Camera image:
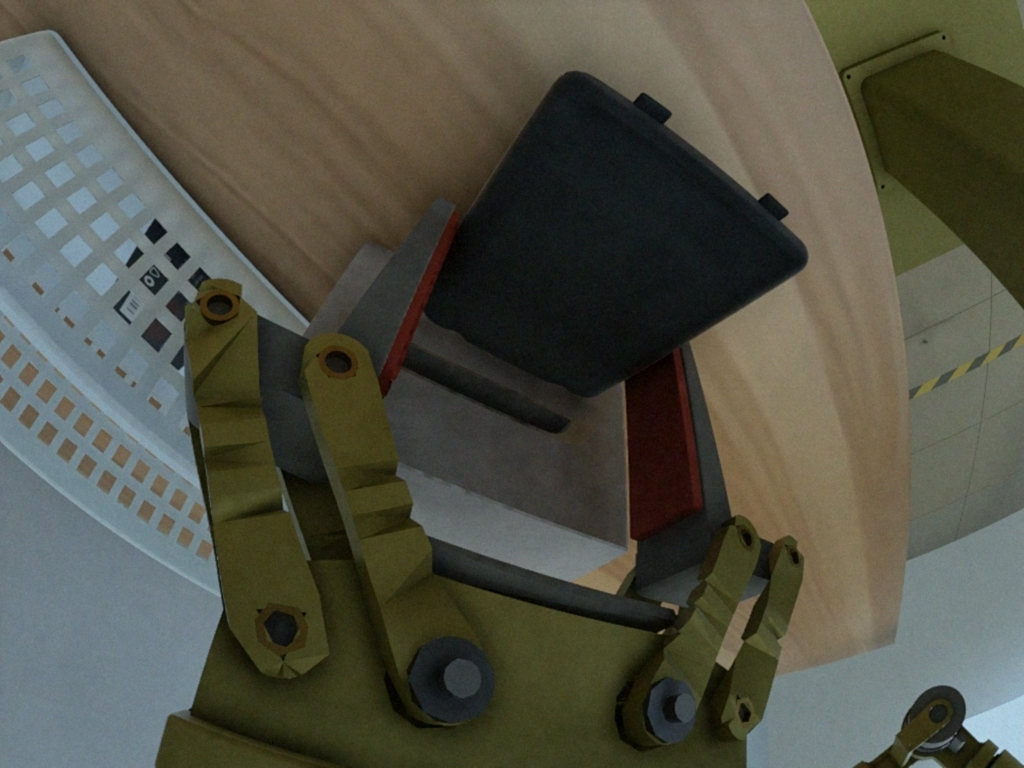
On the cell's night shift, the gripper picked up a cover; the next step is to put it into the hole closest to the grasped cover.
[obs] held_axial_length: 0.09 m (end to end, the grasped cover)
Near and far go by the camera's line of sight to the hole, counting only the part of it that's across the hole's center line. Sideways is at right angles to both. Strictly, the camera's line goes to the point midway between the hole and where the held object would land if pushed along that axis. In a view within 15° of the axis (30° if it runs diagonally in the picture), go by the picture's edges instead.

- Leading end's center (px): (507, 356)
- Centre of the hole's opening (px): (470, 385)
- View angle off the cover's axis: 37°
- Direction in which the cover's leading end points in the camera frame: [-0.45, 0.36, 0.82]
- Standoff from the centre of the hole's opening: 2.0 mm
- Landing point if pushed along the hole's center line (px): (504, 360)
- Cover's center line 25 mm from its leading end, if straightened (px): (549, 301)

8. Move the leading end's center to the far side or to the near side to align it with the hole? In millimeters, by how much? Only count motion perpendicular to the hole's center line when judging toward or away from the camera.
17.9 mm to the near side

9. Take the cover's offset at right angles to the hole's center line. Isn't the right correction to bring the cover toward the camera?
Yes

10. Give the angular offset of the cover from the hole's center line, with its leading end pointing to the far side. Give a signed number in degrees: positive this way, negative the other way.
14

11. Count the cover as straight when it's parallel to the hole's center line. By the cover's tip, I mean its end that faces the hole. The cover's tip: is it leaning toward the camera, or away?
away
